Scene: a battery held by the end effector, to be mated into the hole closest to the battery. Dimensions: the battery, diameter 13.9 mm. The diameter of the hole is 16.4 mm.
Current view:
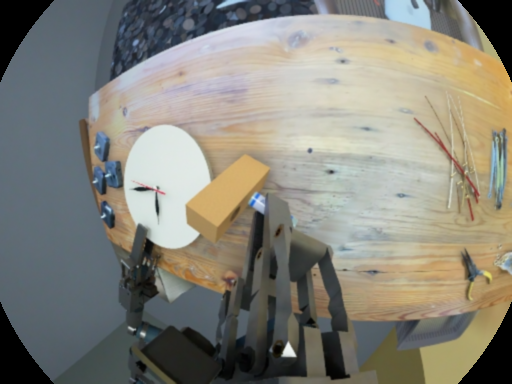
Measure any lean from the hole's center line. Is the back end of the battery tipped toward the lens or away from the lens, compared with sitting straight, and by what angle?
Away from the lens, 6°
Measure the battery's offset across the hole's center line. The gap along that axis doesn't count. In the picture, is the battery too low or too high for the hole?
It's too high in the picture.
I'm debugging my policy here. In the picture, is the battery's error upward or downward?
Upward
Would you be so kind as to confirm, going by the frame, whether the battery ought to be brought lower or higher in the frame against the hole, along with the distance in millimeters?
Lower, 22 mm
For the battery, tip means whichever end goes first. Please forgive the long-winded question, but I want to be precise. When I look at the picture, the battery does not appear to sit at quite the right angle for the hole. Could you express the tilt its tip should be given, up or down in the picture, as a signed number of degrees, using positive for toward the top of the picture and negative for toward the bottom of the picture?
-2°
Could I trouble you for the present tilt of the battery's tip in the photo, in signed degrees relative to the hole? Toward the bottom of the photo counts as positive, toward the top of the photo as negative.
-2°
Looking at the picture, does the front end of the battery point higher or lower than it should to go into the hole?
higher
